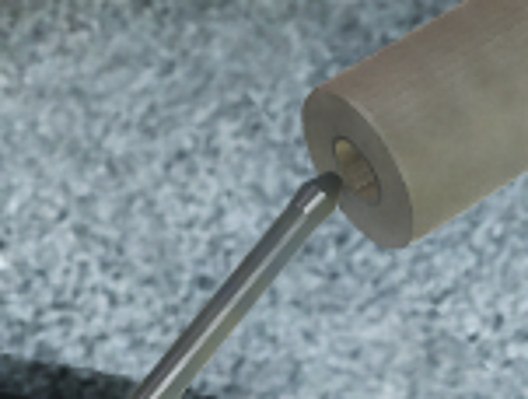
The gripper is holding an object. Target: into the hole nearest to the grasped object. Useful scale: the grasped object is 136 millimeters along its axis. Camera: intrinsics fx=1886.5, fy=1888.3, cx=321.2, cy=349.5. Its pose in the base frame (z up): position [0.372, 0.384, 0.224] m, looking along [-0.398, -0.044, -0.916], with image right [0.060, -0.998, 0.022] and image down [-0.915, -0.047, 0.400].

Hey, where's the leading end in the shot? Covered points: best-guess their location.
[334, 176]
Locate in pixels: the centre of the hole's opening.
[356, 171]
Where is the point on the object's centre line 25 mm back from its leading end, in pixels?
[189, 361]
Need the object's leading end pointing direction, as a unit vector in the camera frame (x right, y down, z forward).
[0.57, -0.75, 0.34]
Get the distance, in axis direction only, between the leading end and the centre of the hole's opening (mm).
2.4 mm
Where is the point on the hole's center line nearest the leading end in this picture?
[337, 182]
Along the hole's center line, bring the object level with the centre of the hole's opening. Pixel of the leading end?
[353, 165]
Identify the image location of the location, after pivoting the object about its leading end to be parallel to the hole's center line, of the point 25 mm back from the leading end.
[132, 298]
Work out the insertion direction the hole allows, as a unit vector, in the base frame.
[0.37, -0.78, -0.50]
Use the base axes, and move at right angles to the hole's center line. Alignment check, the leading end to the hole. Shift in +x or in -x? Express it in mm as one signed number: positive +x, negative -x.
-0.6
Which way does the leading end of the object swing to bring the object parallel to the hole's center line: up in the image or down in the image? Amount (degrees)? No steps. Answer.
down, 19°
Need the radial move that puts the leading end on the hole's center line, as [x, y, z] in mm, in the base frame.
[-0.6, -0.3, 0.1]
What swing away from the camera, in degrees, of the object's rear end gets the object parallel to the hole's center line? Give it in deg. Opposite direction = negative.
2
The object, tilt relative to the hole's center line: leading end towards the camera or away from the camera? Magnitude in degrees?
away, 2°
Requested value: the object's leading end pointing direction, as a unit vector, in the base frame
[0.59, -0.55, -0.60]
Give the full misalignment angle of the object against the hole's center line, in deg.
19°
